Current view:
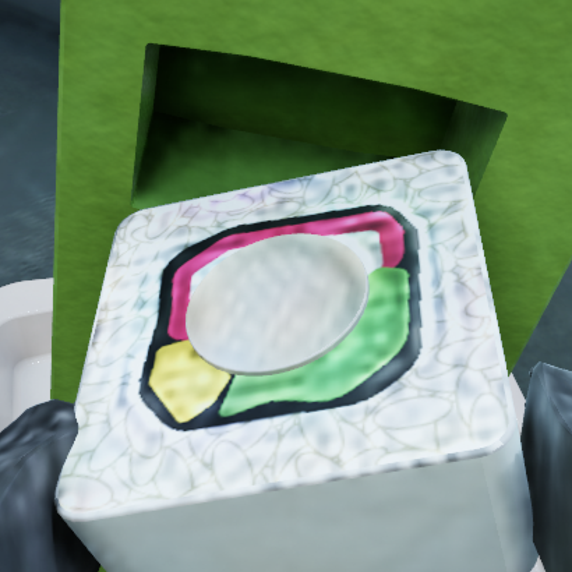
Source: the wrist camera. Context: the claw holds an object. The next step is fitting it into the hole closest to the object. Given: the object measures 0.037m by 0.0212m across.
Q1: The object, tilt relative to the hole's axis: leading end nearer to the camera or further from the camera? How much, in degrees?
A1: 0 degrees

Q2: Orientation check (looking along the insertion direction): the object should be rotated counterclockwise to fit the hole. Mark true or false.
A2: False

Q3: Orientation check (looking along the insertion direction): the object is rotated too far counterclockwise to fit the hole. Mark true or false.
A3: True

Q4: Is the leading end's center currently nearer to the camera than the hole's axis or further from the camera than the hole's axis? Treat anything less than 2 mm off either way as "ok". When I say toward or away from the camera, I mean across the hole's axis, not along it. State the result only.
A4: Further

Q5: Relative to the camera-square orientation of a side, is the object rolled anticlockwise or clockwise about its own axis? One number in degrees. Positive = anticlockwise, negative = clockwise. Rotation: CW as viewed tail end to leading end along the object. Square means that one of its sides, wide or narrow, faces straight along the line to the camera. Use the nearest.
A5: 15

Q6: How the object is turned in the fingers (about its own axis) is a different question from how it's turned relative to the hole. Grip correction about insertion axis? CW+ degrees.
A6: +11°

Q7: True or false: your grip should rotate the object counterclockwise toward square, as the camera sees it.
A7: False
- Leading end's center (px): (310, 247)
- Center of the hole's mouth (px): (313, 161)
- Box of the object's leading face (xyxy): [122, 144, 482, 335]
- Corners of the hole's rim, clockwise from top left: (146, 35), (511, 107), (446, 262), (129, 211)
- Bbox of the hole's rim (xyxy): [129, 35, 511, 262]
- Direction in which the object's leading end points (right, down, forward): [-0.04, -0.68, 0.73]
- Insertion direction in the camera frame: [-0.03, -0.69, 0.73]
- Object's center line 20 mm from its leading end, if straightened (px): (308, 388)
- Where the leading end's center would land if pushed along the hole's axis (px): (311, 192)
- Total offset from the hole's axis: 4.6 mm
